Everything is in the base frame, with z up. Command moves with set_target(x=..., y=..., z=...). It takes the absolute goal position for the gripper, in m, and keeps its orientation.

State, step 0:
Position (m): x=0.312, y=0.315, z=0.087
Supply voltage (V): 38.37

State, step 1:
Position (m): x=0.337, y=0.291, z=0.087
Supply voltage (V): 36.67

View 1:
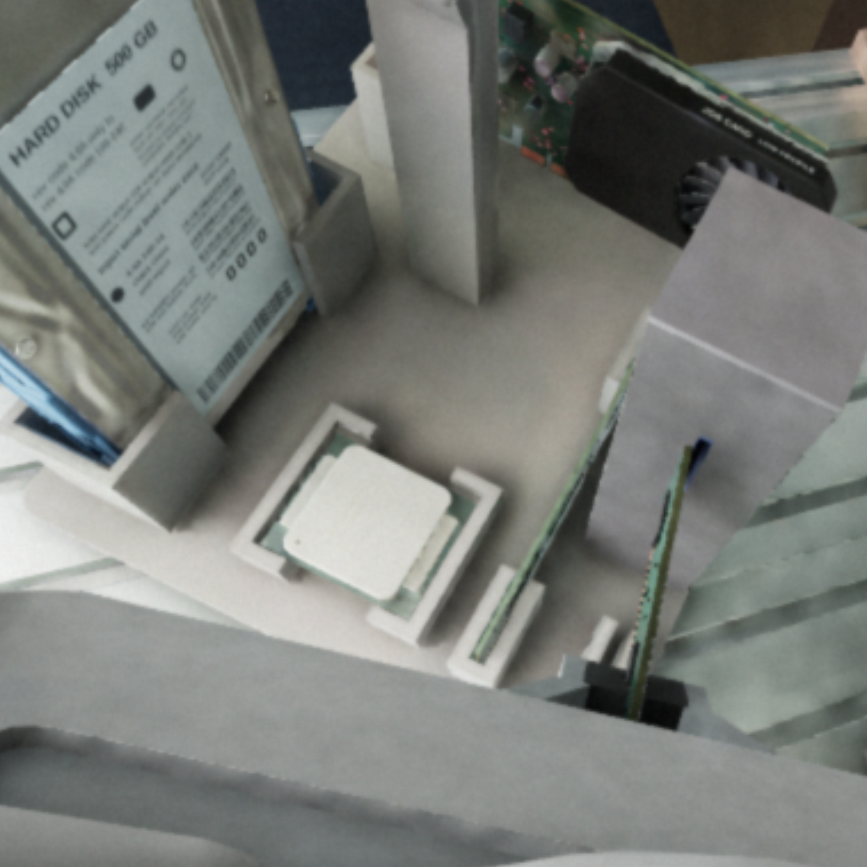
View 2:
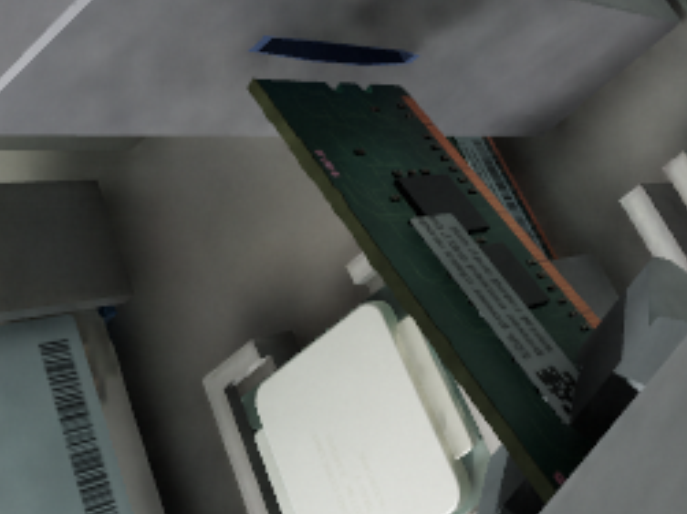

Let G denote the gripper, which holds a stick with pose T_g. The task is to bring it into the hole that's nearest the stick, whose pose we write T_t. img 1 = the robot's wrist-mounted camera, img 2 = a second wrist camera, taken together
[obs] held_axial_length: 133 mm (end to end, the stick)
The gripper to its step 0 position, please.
set_target(x=0.312, y=0.315, z=0.087)
